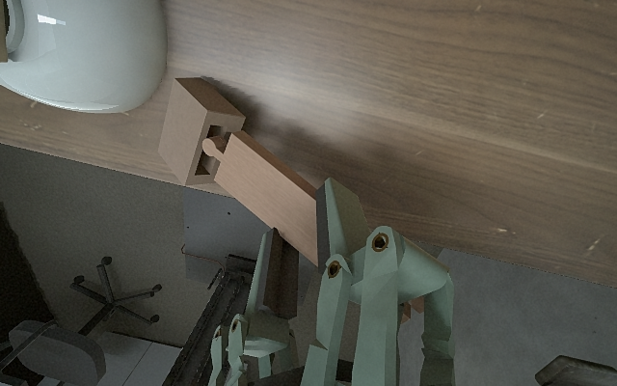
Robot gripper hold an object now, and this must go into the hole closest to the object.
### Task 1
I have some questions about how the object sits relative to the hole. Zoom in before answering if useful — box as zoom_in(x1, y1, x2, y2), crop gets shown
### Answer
zoom_in(130, 20, 400, 290)
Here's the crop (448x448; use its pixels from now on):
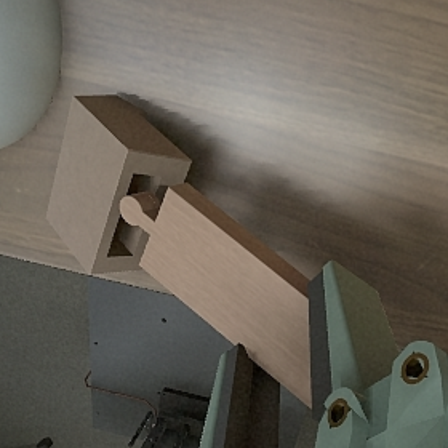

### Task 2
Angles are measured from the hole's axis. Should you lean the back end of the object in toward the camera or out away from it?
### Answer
toward

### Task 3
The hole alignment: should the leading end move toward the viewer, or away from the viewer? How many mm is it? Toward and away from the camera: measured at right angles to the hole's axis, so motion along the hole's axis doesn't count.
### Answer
Away, 11 mm

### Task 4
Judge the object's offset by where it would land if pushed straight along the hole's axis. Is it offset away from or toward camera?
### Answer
Toward

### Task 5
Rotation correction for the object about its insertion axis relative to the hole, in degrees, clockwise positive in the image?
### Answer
+5

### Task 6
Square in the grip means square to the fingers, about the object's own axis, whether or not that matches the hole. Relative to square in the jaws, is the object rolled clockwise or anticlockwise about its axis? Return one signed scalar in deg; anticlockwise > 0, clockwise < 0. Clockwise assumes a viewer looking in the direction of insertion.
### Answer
+2
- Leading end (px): (130, 199)
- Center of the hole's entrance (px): (133, 218)
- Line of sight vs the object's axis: 59°
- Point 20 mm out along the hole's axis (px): (158, 245)
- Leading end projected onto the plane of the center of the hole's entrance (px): (126, 196)
